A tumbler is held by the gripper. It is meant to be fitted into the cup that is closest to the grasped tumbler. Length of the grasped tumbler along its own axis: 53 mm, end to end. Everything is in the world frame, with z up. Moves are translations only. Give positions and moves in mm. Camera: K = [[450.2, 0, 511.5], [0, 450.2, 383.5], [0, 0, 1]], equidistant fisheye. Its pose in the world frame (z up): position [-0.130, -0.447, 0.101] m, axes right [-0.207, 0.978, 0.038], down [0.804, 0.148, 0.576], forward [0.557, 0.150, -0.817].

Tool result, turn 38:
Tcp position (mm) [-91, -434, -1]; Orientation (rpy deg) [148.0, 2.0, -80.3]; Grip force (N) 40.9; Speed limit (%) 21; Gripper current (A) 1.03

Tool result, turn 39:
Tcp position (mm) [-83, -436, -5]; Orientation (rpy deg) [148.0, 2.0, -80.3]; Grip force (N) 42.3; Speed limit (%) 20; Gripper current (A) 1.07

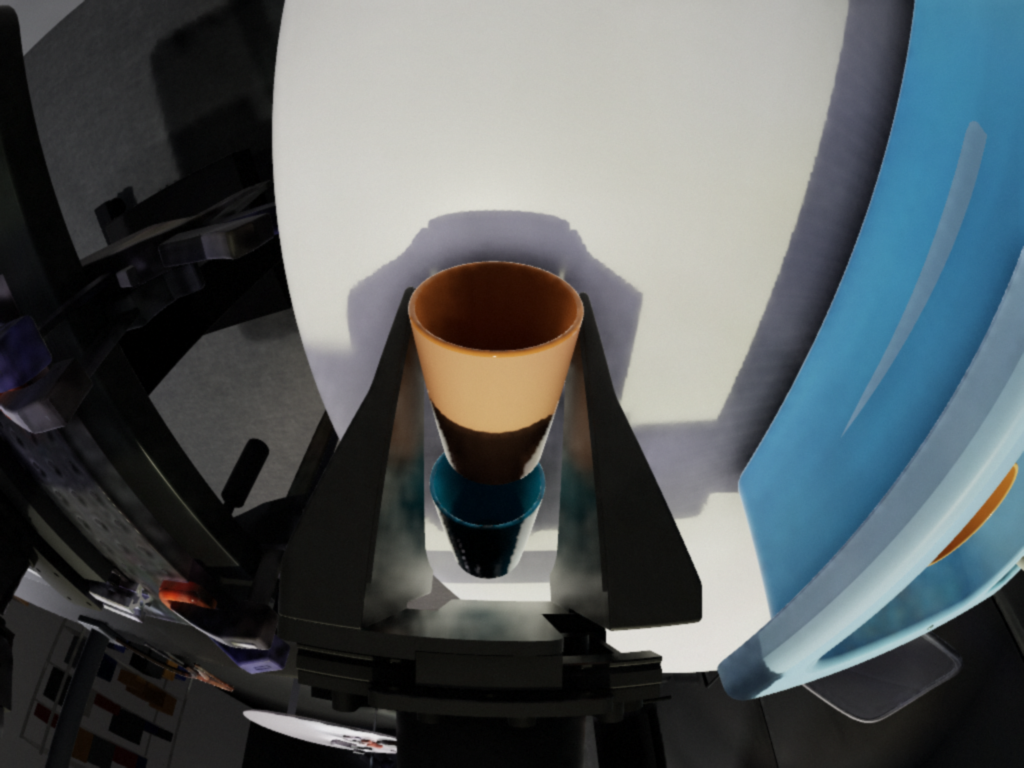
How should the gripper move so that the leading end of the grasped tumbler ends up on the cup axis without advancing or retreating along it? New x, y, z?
[-83, -438, -9]
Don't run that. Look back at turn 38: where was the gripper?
[-91, -434, -1]
